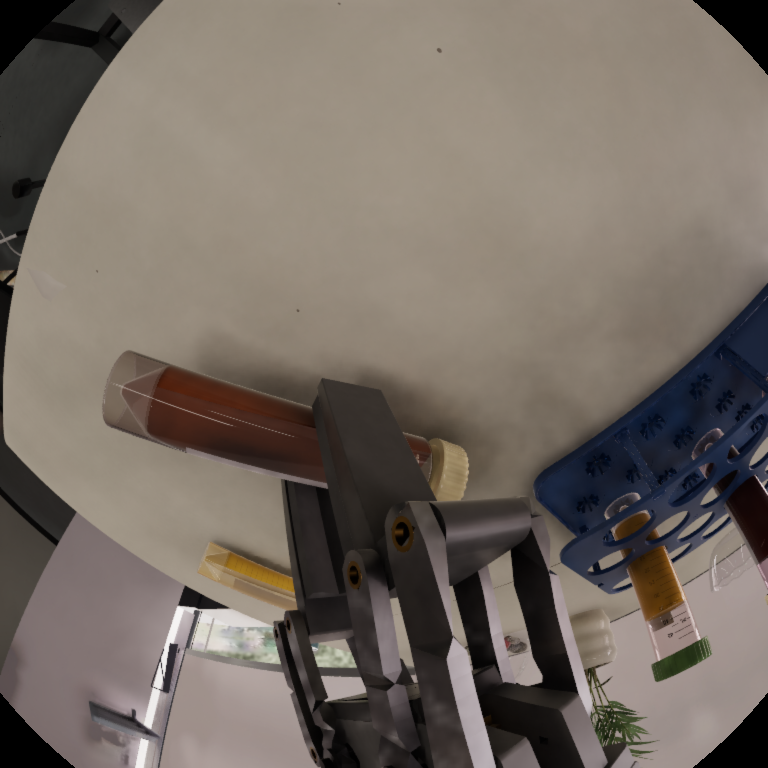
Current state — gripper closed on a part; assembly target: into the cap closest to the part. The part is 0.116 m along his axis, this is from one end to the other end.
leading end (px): [413, 469]
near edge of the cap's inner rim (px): [436, 481]
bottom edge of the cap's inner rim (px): [412, 509]
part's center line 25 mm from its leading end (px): [357, 457]
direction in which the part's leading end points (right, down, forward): [0.88, 0.29, 0.38]
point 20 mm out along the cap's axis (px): [378, 463]
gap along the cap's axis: 5 mm
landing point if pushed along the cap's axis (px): [424, 473]
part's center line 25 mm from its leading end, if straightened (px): [355, 450]
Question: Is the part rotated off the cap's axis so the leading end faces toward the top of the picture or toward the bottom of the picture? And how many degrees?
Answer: 5 degrees up
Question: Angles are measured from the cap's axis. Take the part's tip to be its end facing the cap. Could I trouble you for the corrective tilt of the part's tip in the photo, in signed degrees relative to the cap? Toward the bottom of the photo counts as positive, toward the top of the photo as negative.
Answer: +5°
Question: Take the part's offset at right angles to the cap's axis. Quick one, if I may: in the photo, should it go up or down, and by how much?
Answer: Down, 2 mm
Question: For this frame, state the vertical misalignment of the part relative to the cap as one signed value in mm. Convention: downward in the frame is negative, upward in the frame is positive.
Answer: +2 mm
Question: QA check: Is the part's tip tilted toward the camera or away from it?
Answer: The tip is tilted 11° away from the camera.
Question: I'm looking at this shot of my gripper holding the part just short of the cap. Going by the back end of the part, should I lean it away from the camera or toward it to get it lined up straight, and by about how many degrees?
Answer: Away from the camera, 11°
